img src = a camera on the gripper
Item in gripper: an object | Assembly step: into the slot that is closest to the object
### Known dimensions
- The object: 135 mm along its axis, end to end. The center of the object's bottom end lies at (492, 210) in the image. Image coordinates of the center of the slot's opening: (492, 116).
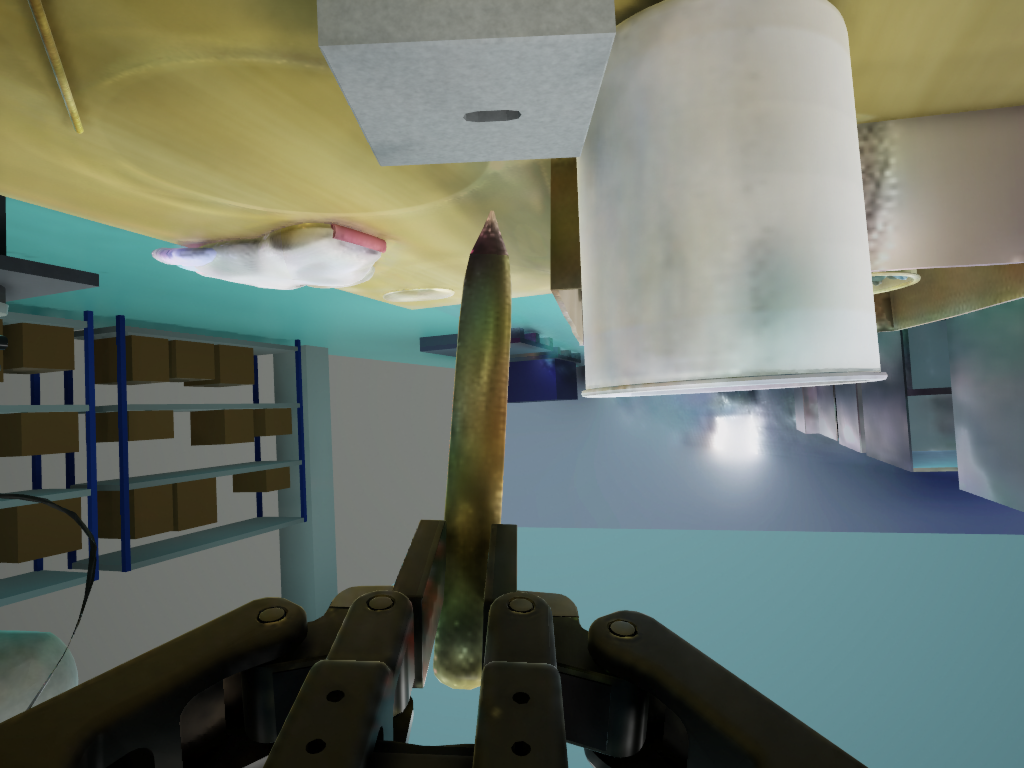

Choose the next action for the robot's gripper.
Swing the object's tail end 6.1° right and 12.4° to the far side, pivoting on its leading end. Move the object 2 mm right. Then push it straight in.
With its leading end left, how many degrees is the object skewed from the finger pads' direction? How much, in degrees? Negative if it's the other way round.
-1.0
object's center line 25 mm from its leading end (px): (487, 285)
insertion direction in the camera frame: [-0.05, -1.00, 0.04]
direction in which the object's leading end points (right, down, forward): [0.05, -0.96, 0.26]
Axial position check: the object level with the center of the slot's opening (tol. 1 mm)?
no
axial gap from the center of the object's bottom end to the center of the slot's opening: 30 mm
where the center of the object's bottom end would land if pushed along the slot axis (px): (487, 116)
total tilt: 13.8°
